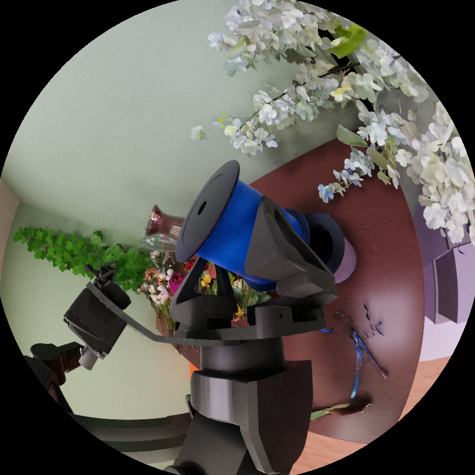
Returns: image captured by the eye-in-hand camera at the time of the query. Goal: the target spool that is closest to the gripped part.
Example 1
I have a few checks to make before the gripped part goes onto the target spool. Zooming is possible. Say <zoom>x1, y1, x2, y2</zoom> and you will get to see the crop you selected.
<zoom>130, 130, 380, 380</zoom>
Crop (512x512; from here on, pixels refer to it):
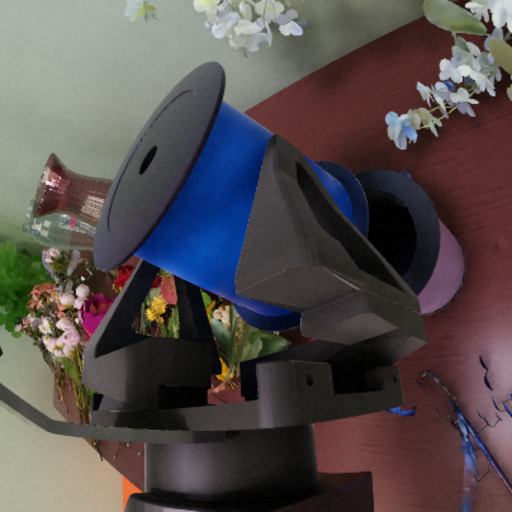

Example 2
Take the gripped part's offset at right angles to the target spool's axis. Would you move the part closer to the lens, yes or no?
Yes

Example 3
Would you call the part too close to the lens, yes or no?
No

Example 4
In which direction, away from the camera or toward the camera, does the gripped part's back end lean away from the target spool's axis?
away

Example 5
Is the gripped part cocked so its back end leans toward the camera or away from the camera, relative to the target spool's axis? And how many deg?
away, 8 degrees

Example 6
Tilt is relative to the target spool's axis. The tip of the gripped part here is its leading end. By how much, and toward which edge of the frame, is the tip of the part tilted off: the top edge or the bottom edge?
9° toward the bottom edge

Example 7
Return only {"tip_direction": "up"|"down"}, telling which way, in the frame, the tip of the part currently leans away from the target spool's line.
{"tip_direction": "down"}

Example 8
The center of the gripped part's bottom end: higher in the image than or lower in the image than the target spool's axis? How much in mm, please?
lower, 14.5 mm

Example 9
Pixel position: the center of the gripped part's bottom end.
(289, 241)

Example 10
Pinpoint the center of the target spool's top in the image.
(366, 242)

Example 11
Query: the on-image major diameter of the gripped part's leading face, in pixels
183 px

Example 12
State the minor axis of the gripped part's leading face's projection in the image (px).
121 px

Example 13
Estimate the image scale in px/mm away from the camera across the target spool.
1.5

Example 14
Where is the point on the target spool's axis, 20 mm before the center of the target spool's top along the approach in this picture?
(348, 234)

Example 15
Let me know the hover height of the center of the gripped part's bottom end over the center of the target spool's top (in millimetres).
34.7 mm

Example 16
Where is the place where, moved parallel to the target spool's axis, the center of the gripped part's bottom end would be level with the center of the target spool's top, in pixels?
(325, 253)

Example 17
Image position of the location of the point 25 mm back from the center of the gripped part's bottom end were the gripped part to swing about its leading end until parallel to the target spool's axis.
(256, 230)
